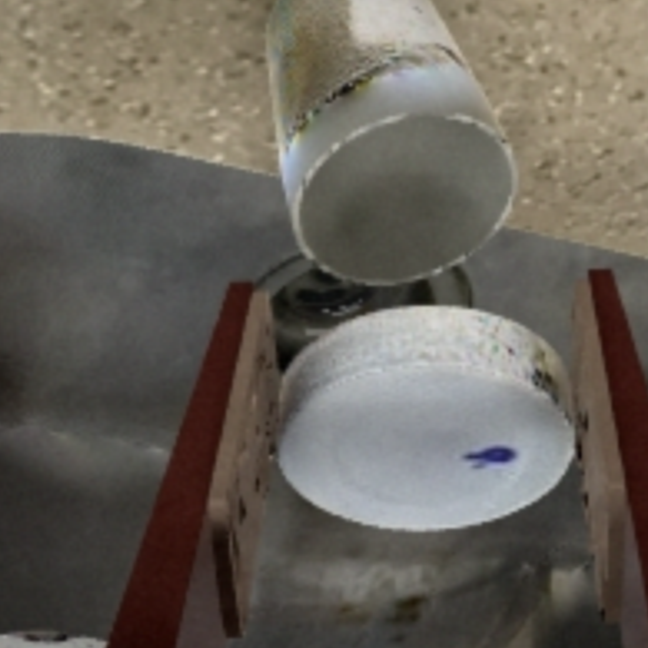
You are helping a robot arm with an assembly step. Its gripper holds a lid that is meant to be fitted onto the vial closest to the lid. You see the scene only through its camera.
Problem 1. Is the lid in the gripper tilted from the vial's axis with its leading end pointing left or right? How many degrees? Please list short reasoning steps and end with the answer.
Leading end at (426, 394)
10 mm back along its center line: (426, 456)
If it were straight, that would be at (443, 451)
The difference has a component of 17.5 px left
At about 7.12 px/mm, that's 17.5 / 7.12 = 2.5 mm
Its back end leans asin(2.5 / 10) = 14° that way, so its leading end points right
Final answer: Right, 14°
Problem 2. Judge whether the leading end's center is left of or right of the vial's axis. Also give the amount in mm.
Left, 6.4 mm
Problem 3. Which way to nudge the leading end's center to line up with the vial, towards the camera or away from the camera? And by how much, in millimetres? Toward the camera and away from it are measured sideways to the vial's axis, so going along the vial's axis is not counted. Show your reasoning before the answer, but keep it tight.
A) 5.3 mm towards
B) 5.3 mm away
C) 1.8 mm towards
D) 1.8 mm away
Leading end at (426, 394), vial at (408, 203)
Gap along the axis ≈ 33.0 mm
Pushed straight on, it lands at (378, 236)
Its miss has a component of 21.8 px away from the camera
Scale that way ≈ 4.13 px/mm
Offset = 21.8 / 4.13 = 5.3 mm
Final answer: A
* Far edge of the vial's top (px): (431, 277)
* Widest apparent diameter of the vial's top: 234 px
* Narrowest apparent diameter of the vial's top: 162 px
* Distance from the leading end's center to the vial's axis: 8.3 mm
